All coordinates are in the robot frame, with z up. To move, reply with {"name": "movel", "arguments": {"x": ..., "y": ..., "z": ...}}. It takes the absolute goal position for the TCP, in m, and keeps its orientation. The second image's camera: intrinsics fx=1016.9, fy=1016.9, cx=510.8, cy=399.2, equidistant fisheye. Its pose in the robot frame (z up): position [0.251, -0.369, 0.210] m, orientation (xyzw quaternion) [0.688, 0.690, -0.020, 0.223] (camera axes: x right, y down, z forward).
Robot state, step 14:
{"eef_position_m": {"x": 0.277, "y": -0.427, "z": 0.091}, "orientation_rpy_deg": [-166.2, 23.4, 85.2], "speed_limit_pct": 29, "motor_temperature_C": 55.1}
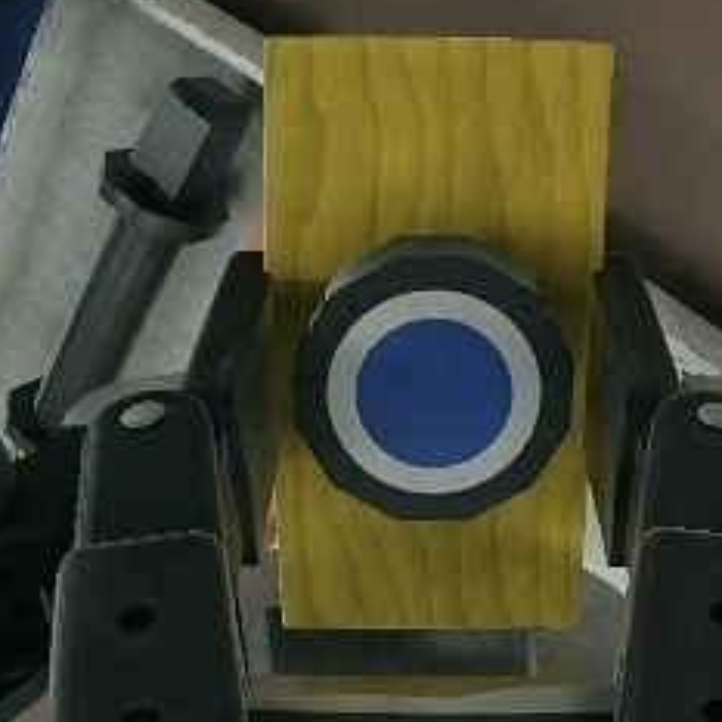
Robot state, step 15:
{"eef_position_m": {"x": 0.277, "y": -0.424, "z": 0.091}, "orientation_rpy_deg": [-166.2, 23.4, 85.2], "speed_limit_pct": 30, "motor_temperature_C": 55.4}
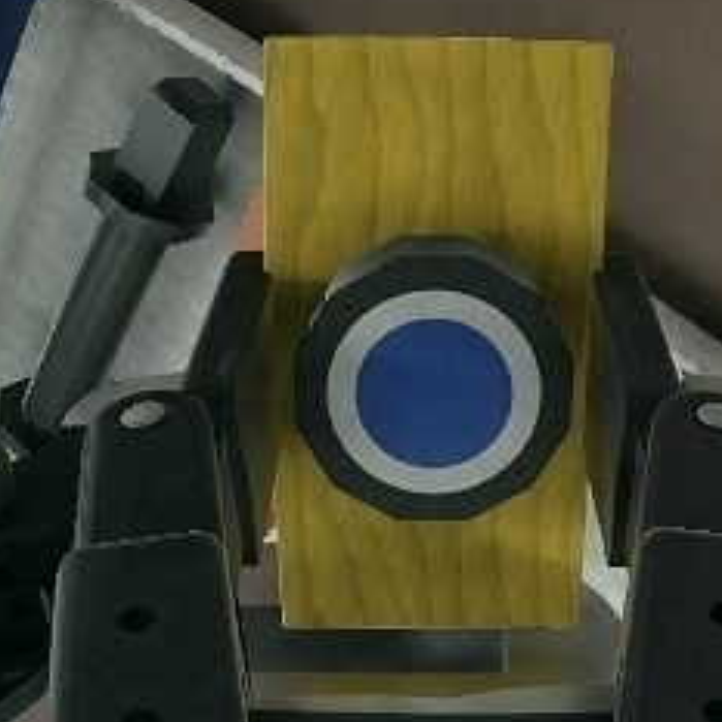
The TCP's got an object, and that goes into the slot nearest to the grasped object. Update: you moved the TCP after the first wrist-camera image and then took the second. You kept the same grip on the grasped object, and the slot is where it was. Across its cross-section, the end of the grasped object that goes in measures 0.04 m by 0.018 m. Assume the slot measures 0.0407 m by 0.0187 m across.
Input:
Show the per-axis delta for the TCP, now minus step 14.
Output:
{"x": 0.000, "y": 0.003, "z": 0.000}
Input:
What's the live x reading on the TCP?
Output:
0.277
